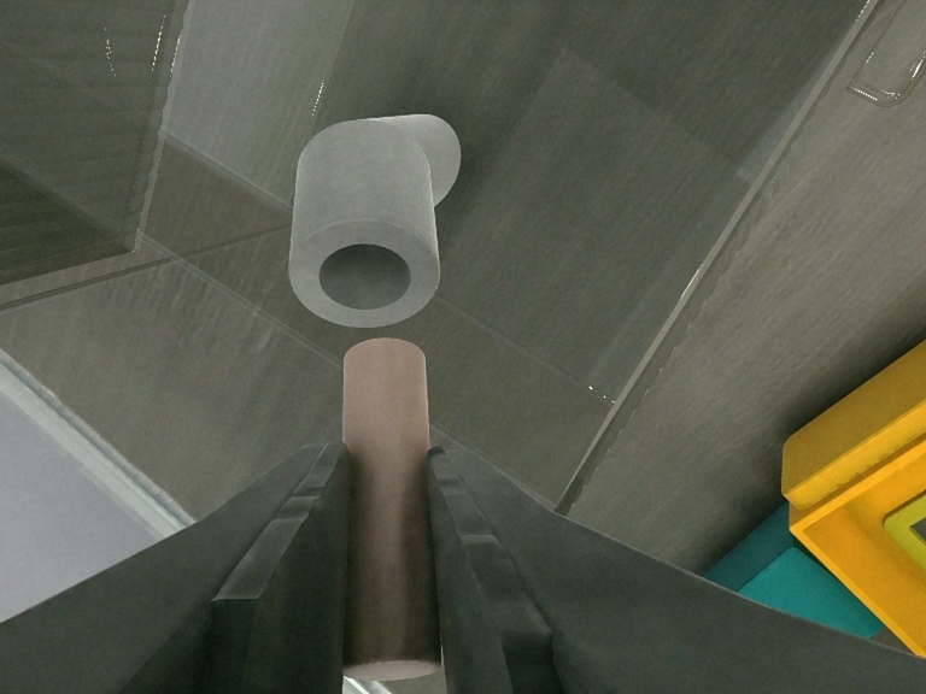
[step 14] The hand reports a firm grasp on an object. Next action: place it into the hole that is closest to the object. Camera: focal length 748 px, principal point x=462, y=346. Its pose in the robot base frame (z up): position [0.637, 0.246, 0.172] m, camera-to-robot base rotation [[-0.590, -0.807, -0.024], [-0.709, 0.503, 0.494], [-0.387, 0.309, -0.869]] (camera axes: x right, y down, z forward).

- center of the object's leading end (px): x=384, y=360
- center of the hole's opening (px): x=365, y=278
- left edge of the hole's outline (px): x=318, y=278
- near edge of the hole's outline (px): x=364, y=243
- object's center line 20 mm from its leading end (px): x=387, y=483
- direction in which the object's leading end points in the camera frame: [-0.07, -0.83, 0.56]
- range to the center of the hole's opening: 14.1 cm
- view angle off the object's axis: 57°
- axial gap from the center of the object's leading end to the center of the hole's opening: 28.6 mm
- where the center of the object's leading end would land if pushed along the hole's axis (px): x=381, y=235
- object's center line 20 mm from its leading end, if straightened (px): x=388, y=475
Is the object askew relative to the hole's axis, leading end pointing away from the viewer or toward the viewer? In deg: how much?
toward, 6°
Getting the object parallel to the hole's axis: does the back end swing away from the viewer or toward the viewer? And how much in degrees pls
toward, 6°
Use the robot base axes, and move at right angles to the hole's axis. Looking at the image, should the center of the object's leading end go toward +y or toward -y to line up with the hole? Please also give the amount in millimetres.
+y, 9.8 mm
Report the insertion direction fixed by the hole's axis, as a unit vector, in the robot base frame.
[0.65, 0.00, -0.76]
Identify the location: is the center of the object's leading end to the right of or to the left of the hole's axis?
right
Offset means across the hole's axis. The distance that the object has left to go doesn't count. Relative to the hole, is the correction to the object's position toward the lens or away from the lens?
Away from the lens
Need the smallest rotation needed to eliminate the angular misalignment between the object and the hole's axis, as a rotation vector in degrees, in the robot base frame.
[4, 4, 3]
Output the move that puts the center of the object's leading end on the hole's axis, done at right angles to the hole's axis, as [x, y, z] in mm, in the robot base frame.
[-3.5, 9.8, -3.0]
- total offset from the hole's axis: 10.8 mm
